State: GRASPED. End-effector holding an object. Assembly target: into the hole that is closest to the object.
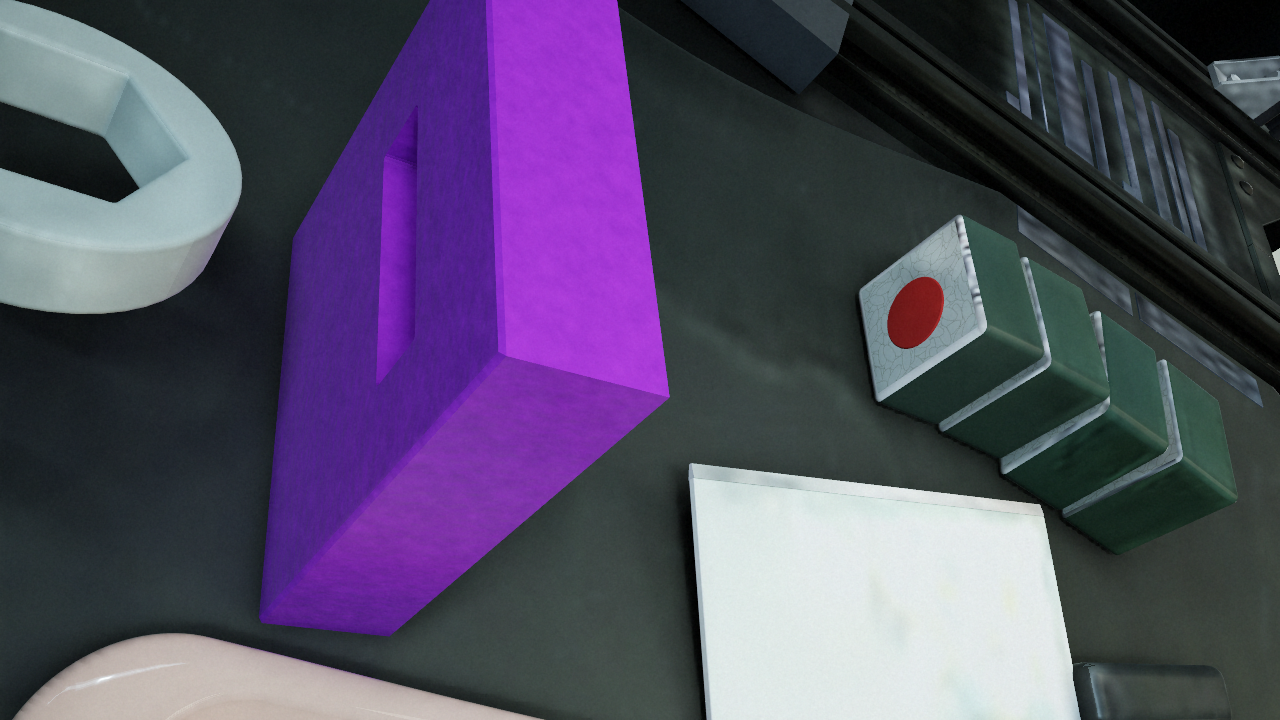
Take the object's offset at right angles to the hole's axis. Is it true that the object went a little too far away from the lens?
No

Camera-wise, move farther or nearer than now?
Farther

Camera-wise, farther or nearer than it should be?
Nearer

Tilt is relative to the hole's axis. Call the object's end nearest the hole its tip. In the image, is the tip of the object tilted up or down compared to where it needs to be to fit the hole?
down

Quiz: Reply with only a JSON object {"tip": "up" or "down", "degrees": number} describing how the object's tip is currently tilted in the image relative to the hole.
{"tip": "down", "degrees": 3}

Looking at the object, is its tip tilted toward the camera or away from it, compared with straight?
away

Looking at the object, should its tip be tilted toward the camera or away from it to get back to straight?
toward

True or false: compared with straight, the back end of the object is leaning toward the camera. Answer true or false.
true

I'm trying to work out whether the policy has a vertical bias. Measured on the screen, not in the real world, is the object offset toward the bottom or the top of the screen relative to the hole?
Bottom

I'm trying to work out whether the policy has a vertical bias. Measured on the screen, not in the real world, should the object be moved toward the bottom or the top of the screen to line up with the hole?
Top
